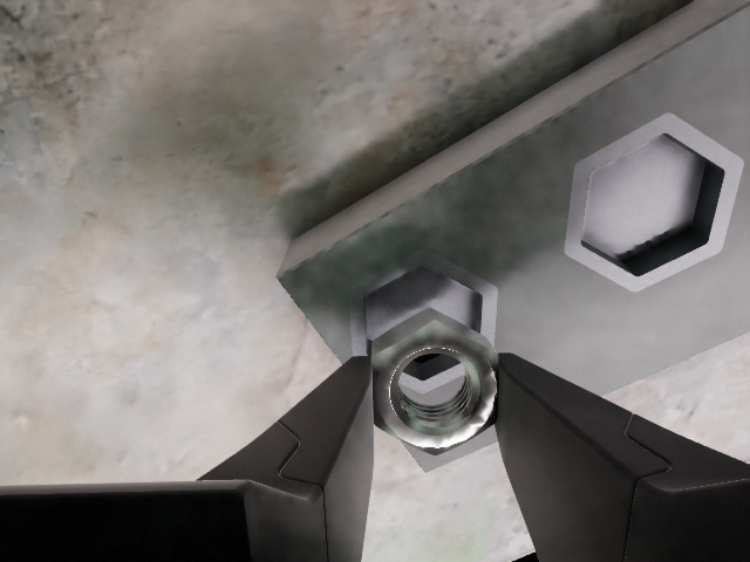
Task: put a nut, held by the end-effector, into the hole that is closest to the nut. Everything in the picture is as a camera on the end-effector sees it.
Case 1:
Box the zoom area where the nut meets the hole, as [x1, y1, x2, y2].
[260, 220, 540, 500]
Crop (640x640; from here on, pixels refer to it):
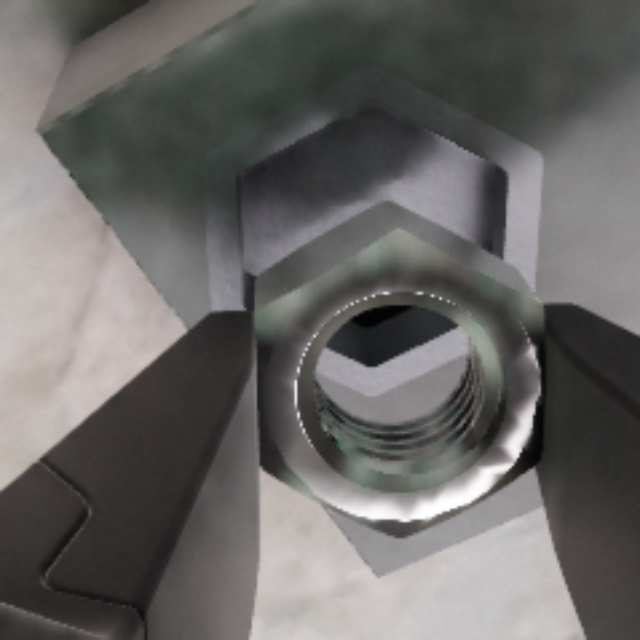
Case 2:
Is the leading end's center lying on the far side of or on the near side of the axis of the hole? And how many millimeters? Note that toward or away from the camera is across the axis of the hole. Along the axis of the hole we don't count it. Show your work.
Leading end at [386, 341], hole at [371, 242]
Gap along the axis ≈ 17.5 mm
Pushed straight in, it lands at [374, 243]
Its miss has a component of 1.7 px to the far side
Scale that way ≈ 8.32 px/mm
Offset = 1.7 / 8.32 = 0.2 mm
=> 0.2 mm to the far side
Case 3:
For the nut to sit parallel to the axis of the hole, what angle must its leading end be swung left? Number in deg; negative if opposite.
-3
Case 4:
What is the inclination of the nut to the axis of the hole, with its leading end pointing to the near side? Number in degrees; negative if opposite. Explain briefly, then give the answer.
If it were straight, the nut would be seen about 35° from end-on
It's seen about 20° from end-on
Its rear end leans 35 - 20 = 15° to the near side, so its leading end points to the far side
=> -15
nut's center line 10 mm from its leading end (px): [398, 382]
